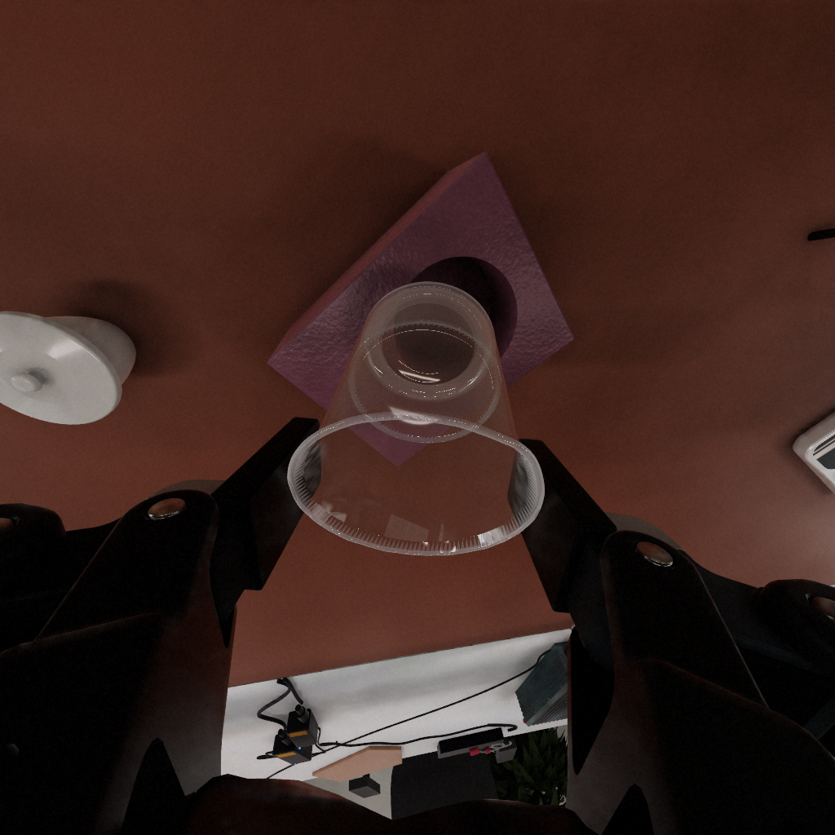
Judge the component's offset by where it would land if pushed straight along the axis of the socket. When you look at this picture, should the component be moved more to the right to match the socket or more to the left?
right
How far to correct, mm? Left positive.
-13.8 mm
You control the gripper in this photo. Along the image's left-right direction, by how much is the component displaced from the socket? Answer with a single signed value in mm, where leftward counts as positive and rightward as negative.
+13.8 mm
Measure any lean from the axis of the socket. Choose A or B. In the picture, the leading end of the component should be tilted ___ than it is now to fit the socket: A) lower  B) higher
A
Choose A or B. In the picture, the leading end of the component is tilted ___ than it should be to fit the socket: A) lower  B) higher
B
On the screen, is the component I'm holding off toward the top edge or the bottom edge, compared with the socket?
bottom
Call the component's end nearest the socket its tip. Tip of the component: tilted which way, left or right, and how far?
13° to the right
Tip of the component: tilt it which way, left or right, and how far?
13° to the left
